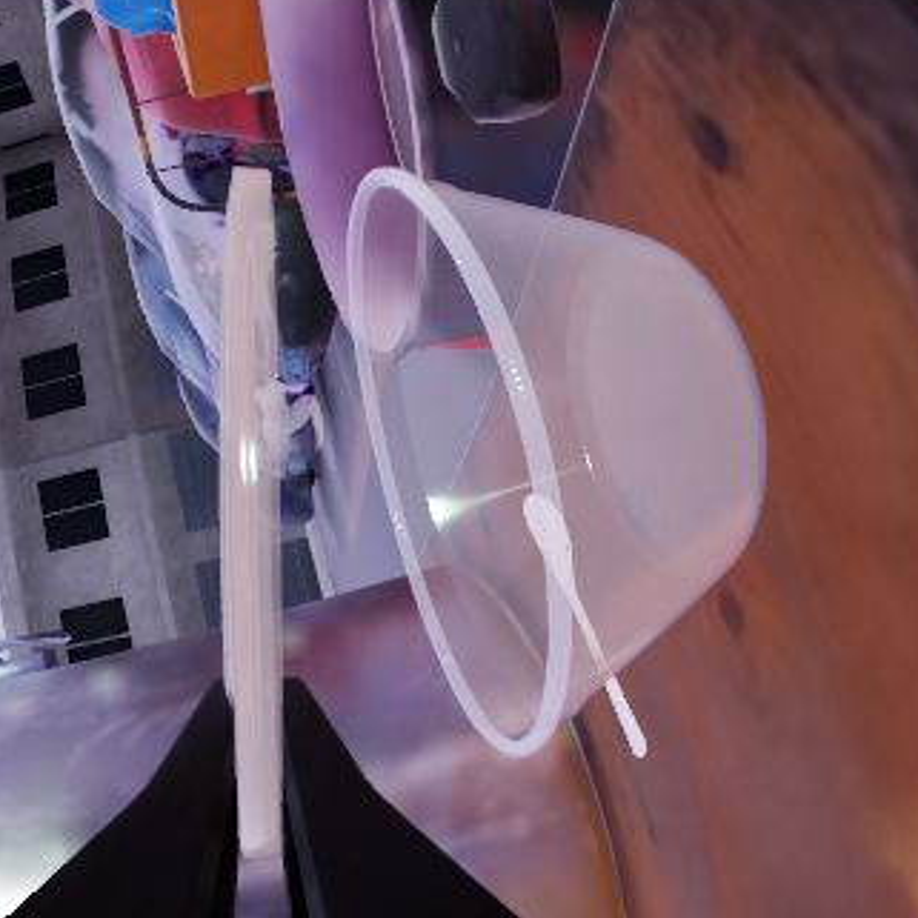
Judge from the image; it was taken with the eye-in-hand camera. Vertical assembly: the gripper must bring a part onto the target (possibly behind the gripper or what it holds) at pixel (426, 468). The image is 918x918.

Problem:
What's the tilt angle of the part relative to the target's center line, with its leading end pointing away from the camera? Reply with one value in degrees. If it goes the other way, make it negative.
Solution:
0
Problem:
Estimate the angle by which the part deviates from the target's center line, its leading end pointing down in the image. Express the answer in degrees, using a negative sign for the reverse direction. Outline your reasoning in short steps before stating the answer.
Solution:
Leading end at [273, 511]
10 mm back along its center line: [227, 512]
If it were straight, that would be at [228, 523]
The difference has a component of 10.4 px up in the image
At about 4.65 px/mm, that's 10.4 / 4.65 = 2.2 mm
Its rear end leans asin(2.2 / 10) = 13° that way, so its leading end points down in the image
Answer: +13
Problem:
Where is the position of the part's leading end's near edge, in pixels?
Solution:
[280, 512]
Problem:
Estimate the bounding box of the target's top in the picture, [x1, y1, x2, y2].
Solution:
[346, 169, 553, 758]
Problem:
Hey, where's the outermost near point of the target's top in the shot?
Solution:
[527, 441]
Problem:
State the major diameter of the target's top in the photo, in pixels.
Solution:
603 px
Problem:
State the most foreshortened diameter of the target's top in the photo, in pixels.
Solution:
151 px
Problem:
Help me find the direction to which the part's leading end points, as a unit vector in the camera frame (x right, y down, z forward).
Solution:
[1.00, -0.01, 0.01]
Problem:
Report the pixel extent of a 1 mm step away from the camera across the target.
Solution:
0.9
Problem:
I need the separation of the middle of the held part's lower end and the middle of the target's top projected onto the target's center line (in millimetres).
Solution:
37.7 mm
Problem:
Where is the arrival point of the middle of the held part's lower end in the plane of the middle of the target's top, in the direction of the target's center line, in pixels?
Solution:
[440, 470]
